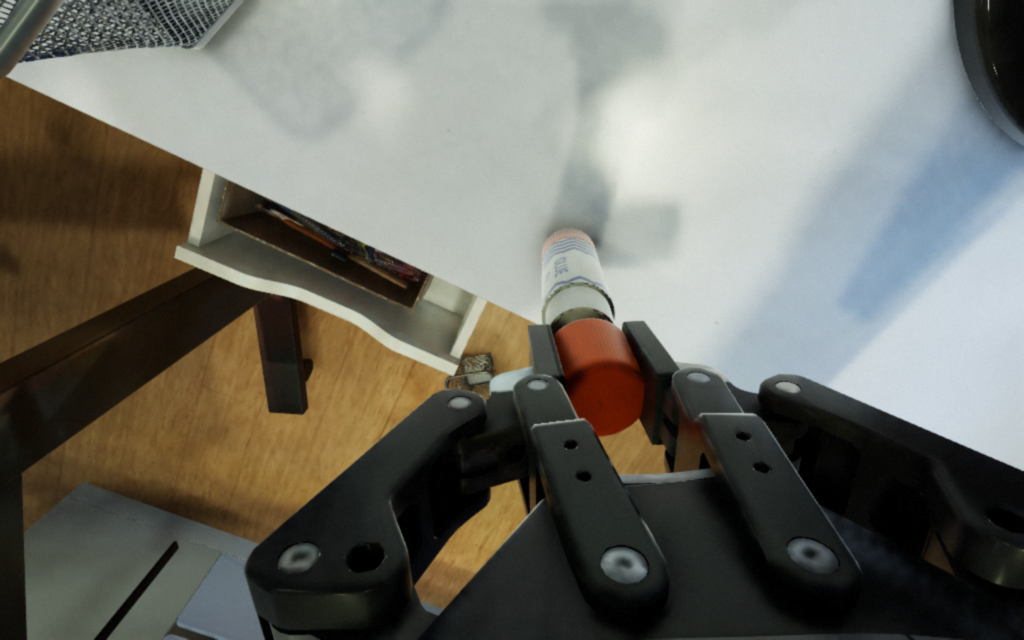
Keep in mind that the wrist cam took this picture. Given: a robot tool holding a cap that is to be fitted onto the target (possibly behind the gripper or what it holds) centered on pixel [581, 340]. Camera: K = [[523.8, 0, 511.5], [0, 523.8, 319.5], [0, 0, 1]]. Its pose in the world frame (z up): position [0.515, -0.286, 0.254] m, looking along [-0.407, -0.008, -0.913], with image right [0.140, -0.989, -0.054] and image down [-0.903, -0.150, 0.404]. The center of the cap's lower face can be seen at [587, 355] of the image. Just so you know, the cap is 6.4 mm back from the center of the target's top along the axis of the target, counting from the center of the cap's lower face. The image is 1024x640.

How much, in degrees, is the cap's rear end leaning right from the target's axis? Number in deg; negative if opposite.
5

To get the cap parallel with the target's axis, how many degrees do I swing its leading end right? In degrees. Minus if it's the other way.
5

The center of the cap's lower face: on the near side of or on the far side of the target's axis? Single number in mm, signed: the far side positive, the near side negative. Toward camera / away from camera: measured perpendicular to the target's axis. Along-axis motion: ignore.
2.4

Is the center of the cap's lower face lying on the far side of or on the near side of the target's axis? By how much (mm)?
2.4 mm to the far side

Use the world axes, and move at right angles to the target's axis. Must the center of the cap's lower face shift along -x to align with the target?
No

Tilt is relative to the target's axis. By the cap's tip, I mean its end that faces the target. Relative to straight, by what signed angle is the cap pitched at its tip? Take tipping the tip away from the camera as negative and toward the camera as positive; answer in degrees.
+6°

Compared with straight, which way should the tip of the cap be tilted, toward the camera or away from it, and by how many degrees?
Away from the camera, 6°

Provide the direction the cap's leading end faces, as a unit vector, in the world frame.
[0.07, 0.12, -0.99]

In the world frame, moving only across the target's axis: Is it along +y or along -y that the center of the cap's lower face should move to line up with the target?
+y

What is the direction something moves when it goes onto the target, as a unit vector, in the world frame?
[0.00, 0.00, -1.00]
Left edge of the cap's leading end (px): [545, 363]
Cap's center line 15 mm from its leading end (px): [596, 382]
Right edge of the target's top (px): [617, 334]
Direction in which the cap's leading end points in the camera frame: [-0.05, -0.48, 0.87]
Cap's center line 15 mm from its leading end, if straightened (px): [591, 378]
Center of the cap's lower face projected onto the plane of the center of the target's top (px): [585, 346]
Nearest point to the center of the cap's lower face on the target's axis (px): [583, 348]
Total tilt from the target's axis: 8 deg
